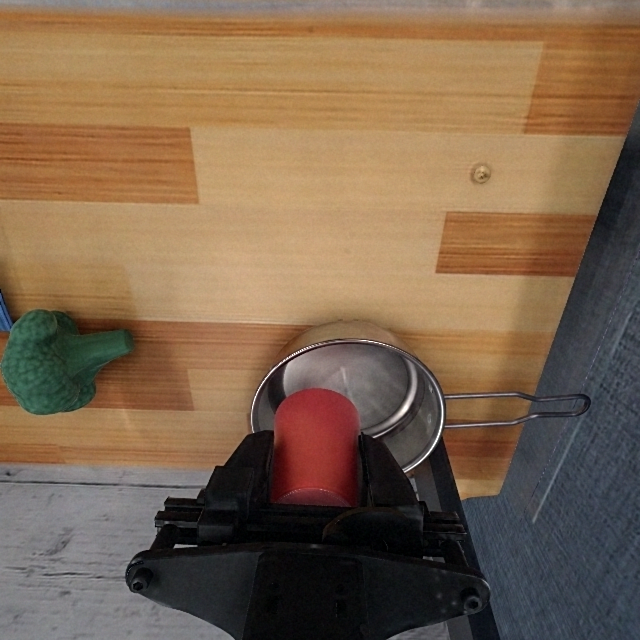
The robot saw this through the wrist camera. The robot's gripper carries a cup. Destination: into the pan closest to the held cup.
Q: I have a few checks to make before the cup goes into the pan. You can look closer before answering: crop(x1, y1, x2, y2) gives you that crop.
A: crop(80, 260, 460, 640)
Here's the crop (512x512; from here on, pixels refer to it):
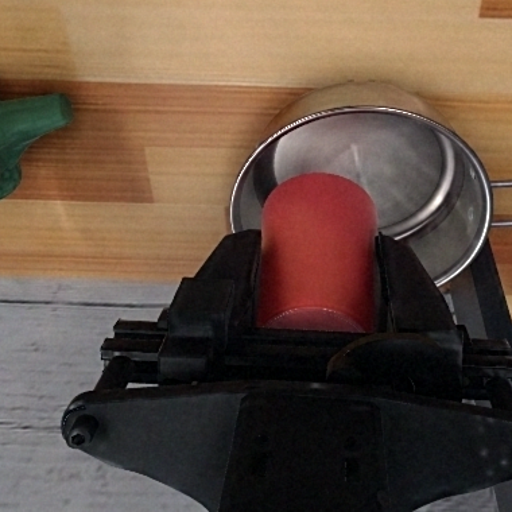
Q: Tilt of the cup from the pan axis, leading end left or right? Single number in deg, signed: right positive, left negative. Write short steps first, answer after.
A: Leading end at (319, 219)
30 mm back along its center line: (316, 284)
If it were straight, that would be at (317, 287)
The difference has a component of 0.7 px left
At about 3.17 px/mm, that's 0.7 / 3.17 = 0.2 mm
Its tail end leans asin(0.2 / 30) = 0° that way
Answer: 0
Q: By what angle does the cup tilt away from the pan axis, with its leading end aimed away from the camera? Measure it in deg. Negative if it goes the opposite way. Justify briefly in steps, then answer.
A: Leading end at (319, 219)
30 mm back along its center line: (316, 284)
If it were straight, that would be at (317, 287)
The difference has a component of 2.9 px towards the camera
At about 2.19 px/mm, that's 2.9 / 2.19 = 1.3 mm
Its tail end leans asin(1.3 / 30) = 2° that way, so its leading end points away from the camera
Answer: 2
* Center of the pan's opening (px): (360, 216)
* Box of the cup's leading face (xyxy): [262, 172, 377, 262]
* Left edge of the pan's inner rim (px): (239, 217)
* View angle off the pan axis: 43°
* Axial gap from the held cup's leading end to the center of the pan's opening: 1.7 mm
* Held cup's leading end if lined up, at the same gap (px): (360, 220)
